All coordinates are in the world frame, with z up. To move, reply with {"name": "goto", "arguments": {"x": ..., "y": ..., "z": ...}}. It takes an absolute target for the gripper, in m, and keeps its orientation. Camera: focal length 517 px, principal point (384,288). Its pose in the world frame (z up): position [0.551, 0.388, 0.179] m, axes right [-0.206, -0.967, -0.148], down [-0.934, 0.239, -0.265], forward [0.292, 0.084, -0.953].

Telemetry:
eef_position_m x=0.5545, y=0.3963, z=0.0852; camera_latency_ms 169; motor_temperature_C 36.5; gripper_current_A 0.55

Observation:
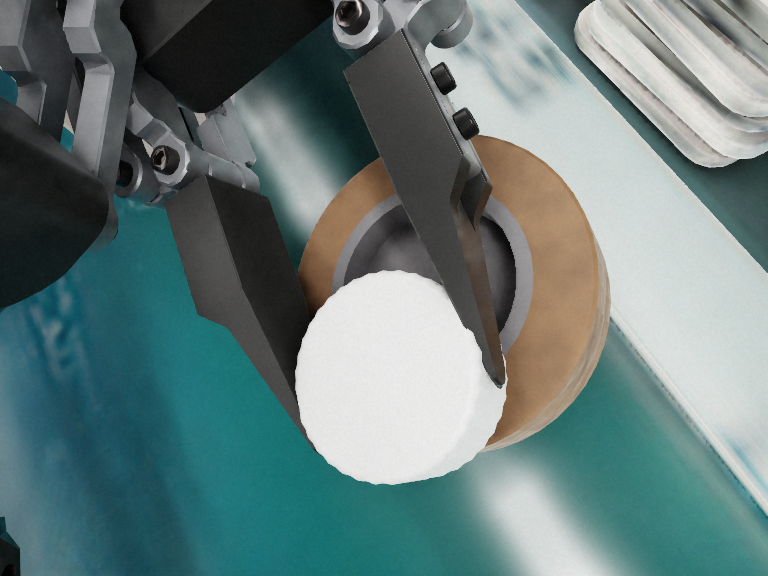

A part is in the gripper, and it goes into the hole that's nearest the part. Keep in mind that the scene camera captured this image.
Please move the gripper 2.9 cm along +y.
{"name": "goto", "arguments": {"x": 0.5545, "y": 0.4253, "z": 0.0852}}

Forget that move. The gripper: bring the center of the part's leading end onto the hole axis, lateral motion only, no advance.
{"name": "goto", "arguments": {"x": 0.5765, "y": 0.3942, "z": 0.0844}}
